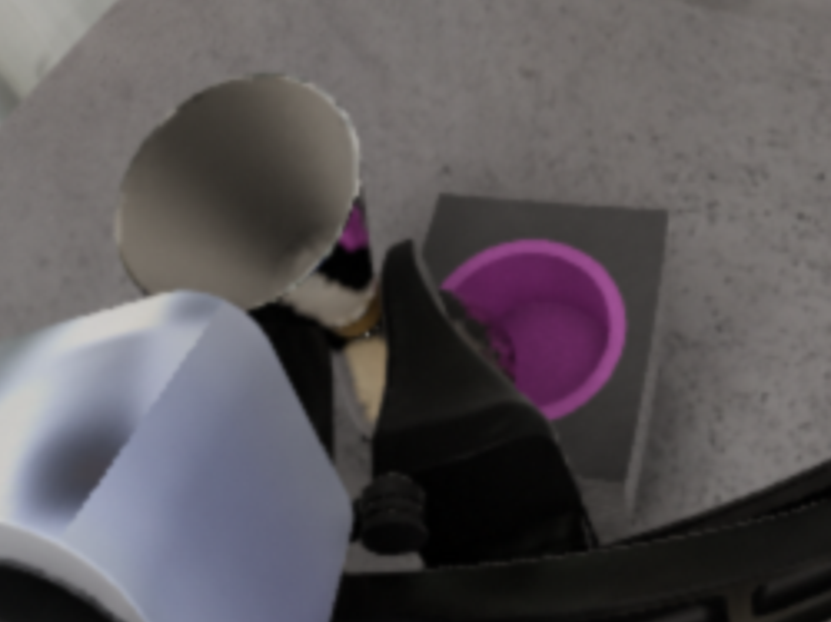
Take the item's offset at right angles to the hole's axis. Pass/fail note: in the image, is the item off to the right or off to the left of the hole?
Off to the left
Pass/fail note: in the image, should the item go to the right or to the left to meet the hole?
To the right
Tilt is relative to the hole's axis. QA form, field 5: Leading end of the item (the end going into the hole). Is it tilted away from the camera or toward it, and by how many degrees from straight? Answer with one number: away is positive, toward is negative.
6°
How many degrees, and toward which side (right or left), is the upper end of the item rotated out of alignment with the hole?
4° to the left
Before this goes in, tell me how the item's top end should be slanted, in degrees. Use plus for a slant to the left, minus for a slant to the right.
-4°
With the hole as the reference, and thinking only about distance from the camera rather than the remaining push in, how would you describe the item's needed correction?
Further from the camera
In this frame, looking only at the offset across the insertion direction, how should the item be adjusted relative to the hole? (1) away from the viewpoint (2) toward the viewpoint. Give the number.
1
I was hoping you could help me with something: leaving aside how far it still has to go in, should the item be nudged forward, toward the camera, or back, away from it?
back
